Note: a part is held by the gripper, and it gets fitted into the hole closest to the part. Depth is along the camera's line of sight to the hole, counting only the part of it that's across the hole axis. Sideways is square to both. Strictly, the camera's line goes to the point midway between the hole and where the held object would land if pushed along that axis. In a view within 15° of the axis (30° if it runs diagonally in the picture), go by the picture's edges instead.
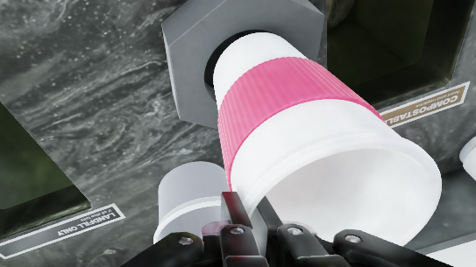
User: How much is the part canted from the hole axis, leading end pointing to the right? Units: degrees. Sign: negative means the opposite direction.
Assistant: 0.7

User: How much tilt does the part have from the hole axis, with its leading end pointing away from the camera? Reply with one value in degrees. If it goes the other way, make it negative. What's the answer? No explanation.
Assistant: 8.2

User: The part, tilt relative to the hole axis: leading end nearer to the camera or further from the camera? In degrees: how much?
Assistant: further, 8.2°

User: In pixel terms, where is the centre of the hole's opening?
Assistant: [246, 72]

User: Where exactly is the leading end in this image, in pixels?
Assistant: [254, 74]

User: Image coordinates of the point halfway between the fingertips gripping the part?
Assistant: [242, 209]

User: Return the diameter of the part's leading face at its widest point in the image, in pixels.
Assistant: 88 px

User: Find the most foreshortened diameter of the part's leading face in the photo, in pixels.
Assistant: 74 px

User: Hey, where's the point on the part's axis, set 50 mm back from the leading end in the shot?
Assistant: [271, 105]

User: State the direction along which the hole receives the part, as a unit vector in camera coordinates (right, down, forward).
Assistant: [-0.17, -0.71, 0.68]

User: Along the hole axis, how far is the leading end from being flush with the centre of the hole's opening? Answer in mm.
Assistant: 9.2 mm

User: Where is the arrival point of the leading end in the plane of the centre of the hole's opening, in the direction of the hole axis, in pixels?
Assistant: [251, 68]

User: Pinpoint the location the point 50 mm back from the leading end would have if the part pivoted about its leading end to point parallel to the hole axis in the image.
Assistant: [276, 111]
